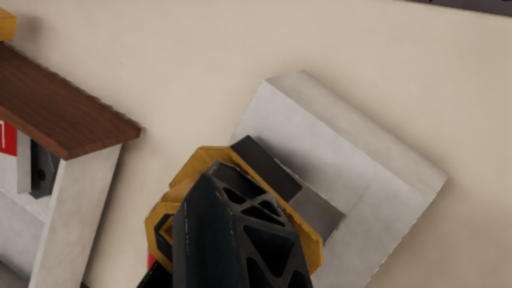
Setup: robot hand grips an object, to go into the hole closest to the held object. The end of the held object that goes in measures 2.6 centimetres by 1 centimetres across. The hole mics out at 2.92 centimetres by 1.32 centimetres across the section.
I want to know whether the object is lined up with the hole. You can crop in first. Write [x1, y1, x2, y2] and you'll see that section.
[170, 58, 400, 288]
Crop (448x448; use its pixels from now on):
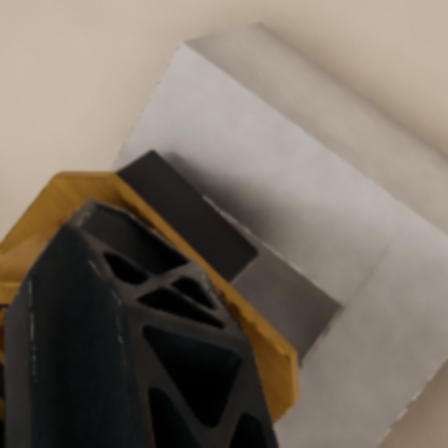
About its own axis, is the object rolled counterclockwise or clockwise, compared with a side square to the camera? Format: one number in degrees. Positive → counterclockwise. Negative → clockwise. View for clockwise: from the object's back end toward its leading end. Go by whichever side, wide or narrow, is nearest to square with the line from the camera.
+8
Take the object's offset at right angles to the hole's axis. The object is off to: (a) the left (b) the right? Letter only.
a
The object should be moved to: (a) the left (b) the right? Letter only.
b
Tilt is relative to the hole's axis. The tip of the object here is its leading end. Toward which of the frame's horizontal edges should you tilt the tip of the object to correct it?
Toward the bottom edge
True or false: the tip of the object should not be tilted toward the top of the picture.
True
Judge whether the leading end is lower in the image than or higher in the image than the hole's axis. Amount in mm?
11.3 mm higher
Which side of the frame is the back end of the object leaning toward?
Right
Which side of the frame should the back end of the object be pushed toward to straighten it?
Left
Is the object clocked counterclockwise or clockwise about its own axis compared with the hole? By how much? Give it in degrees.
10° clockwise
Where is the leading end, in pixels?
(190, 217)
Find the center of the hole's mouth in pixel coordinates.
(252, 282)
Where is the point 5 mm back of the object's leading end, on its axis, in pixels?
(179, 226)
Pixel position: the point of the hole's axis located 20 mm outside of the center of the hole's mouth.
(202, 319)
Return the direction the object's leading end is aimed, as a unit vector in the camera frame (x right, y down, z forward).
[0.41, -0.27, 0.87]
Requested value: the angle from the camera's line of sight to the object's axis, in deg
30
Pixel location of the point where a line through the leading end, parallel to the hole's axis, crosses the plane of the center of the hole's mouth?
(200, 211)
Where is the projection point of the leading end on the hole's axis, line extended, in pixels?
(243, 288)
